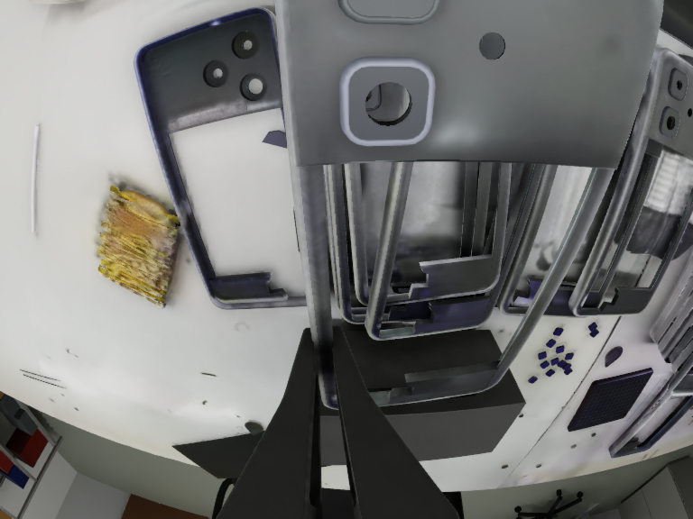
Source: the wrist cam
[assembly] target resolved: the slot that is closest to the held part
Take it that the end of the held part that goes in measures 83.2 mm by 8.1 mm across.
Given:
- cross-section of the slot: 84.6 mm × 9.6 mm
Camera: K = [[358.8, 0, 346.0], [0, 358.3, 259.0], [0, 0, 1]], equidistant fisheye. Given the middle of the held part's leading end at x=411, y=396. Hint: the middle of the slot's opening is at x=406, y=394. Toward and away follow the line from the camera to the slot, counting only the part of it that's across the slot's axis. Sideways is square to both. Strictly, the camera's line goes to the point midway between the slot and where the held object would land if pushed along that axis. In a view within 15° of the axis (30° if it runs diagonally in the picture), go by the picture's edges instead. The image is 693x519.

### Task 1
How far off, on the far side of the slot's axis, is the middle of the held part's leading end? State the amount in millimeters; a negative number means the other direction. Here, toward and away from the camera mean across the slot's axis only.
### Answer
-22
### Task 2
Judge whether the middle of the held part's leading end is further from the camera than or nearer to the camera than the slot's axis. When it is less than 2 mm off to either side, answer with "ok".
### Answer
nearer
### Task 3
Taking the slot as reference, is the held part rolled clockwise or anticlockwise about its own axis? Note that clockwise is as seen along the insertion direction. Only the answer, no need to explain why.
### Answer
anticlockwise
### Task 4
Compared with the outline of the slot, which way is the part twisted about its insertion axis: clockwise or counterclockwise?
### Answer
It's twisted counterclockwise.
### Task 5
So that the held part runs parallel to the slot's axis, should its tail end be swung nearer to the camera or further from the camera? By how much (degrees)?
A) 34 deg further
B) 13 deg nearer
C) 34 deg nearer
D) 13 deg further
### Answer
D
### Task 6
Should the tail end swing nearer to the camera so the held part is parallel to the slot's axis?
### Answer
no
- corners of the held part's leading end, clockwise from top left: x=333, y=395, x=481, y=378, x=485, y=392, x=334, y=411
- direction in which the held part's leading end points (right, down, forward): [0.01, 0.72, 0.69]
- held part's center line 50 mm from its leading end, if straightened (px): x=436, y=315
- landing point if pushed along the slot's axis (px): x=401, y=425
